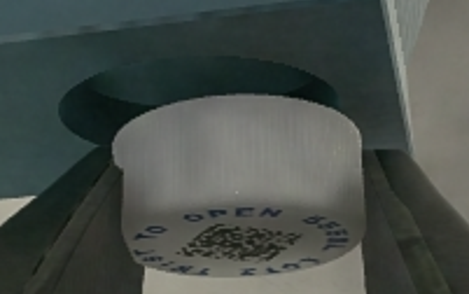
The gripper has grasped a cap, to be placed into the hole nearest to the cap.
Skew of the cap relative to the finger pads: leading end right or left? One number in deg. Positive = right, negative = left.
-1
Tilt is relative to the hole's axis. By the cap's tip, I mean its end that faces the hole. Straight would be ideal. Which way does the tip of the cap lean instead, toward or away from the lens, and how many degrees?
Away from the lens, 3°
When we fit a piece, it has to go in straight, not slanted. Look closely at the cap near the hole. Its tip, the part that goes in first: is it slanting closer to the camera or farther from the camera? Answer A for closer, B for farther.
B
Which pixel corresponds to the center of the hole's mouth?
(199, 112)
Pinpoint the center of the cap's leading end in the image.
(236, 146)
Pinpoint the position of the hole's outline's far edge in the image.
(203, 158)
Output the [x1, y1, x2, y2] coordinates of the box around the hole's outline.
[58, 55, 339, 158]
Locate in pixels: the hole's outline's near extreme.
(195, 55)
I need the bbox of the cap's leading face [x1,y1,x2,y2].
[112, 93, 360, 189]
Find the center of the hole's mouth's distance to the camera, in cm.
14.5 cm
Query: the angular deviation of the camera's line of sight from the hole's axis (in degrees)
69°
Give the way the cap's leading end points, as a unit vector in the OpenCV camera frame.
[-0.03, -0.90, 0.44]
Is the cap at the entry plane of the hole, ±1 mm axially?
no
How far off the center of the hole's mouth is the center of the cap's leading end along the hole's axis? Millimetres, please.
5 mm
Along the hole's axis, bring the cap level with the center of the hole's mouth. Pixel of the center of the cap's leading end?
(235, 110)
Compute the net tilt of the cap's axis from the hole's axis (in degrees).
3°
